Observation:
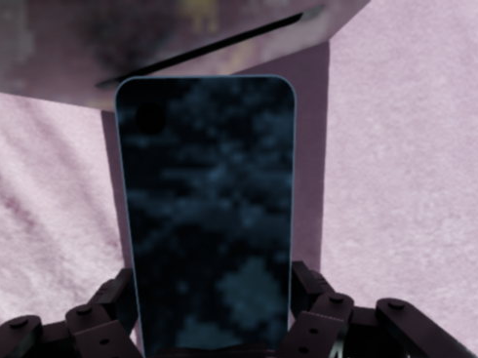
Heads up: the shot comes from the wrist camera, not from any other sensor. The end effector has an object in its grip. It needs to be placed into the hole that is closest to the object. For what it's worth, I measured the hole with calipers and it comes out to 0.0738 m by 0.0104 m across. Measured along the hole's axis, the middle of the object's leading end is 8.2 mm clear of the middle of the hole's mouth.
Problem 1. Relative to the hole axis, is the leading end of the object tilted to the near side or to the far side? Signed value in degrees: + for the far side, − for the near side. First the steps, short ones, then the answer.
If it were straight, the object would be seen about 81° from end-on
It's seen about 80° from end-on
Its tail end leans 81 - 80 = 1° to the near side, so its leading end points to the far side
Answer: 1

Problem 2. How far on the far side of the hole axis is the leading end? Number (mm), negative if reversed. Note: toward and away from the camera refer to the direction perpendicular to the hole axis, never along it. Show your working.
Leading end at [204, 76], hole at [206, 49]
Gap along the axis ≈ 8.2 mm
Pushed straight in, it lands at [198, 54]
Its miss has a component of 1.0 px to the far side
Scale that way ≈ 0.67 px/mm
Offset = 1.0 / 0.67 = 1.5 mm
Answer: 1.5

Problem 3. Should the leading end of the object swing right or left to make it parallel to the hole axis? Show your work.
Leading end at [204, 76]
50 mm back along its center line: [210, 202]
If it were straight, that would be at [241, 196]
The difference has a component of 31.0 px left
At about 2.28 px/mm, that's 31.0 / 2.28 = 13.6 mm
Its tail end leans asin(13.6 / 50) = 16° that way, so its leading end points right
Answer: left

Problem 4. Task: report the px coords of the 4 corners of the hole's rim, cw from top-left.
[112, 79], [304, 11], [298, 21], [121, 83]

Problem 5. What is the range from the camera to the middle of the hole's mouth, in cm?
14.0 cm

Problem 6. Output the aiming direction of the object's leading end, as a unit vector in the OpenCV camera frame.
[-0.03, -0.96, -0.28]
